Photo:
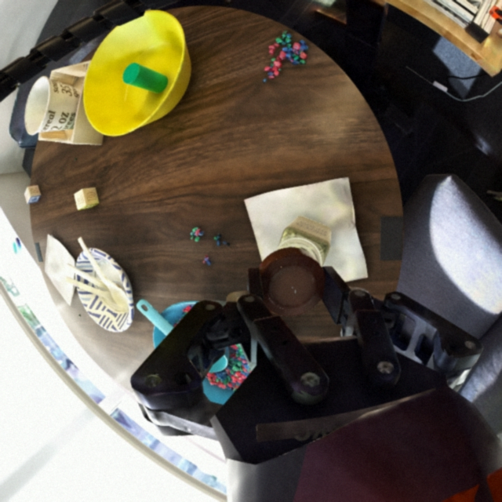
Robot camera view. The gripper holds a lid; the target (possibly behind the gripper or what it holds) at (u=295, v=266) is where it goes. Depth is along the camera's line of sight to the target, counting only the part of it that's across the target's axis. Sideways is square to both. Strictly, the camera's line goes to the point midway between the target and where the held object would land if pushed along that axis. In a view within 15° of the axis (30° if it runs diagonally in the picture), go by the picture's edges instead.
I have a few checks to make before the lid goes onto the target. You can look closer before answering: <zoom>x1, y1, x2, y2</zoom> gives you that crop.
<zoom>240, 210, 360, 330</zoom>
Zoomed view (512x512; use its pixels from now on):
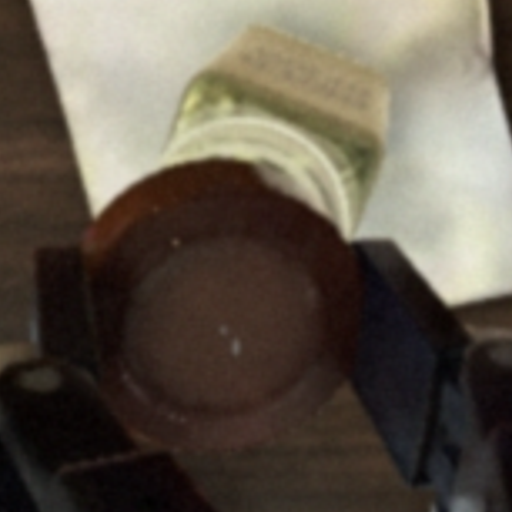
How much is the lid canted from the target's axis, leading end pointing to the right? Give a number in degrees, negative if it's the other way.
-19
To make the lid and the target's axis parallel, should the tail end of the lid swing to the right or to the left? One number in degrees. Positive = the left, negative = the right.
19
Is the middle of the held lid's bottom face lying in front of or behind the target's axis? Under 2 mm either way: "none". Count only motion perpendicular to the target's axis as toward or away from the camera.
none
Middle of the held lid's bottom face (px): (211, 293)
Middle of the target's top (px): (235, 240)
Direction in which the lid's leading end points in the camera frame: [-0.02, -0.33, 0.94]
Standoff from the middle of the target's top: 25.9 mm
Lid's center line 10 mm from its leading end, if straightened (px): (199, 318)
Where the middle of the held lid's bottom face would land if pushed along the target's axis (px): (236, 241)
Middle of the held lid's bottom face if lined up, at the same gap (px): (210, 292)
